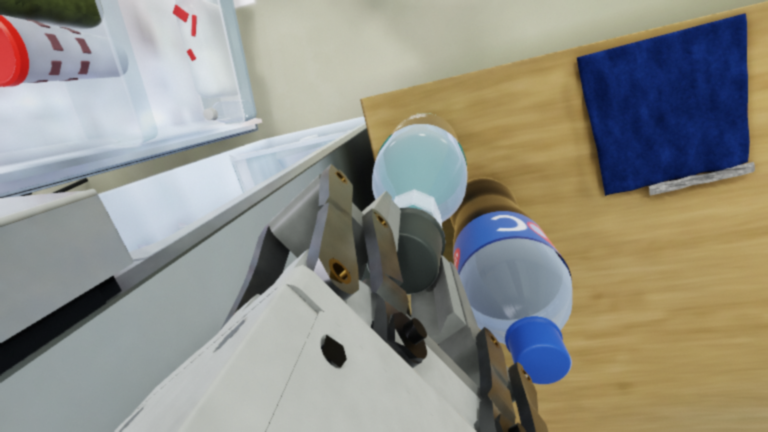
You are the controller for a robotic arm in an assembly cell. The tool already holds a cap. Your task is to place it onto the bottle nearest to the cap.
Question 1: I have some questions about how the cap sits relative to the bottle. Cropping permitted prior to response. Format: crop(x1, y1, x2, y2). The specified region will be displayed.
crop(360, 160, 490, 290)
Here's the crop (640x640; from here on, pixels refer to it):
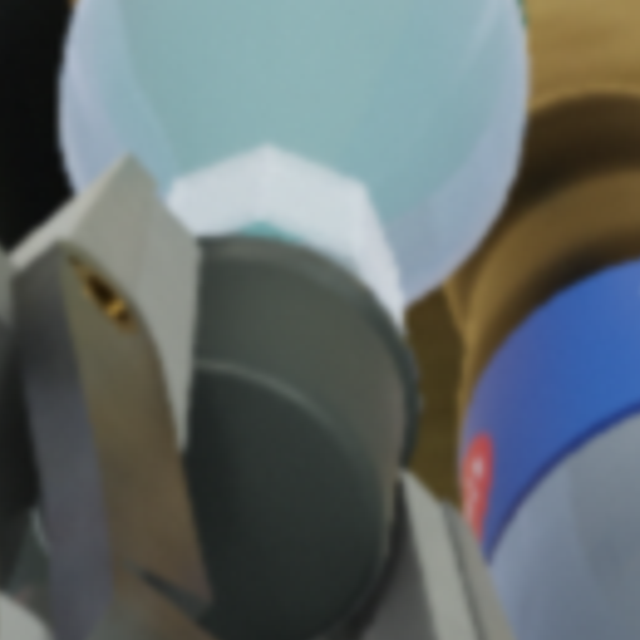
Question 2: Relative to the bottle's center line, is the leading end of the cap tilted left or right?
right
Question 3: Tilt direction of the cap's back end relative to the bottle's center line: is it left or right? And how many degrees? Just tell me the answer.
left, 5°
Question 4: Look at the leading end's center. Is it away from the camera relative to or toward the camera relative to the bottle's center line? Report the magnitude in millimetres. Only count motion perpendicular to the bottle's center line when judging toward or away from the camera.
away, 4.9 mm
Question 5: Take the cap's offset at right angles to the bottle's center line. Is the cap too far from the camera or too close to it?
Too far from the camera, by 4.9 mm.
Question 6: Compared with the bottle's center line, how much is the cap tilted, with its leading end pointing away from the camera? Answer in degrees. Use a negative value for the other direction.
-3
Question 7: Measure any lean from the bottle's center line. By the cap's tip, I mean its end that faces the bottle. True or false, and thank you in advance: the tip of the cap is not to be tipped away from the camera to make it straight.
False
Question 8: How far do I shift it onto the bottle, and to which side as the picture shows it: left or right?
0.9 mm to the right
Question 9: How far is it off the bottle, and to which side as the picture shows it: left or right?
0.9 mm to the left
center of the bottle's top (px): (259, 344)
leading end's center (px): (244, 395)
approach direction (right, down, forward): [0.13, -0.36, 0.92]
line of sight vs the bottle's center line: 24°
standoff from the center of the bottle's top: 3.0 mm
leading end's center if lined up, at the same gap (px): (258, 355)
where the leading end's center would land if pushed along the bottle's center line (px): (245, 383)
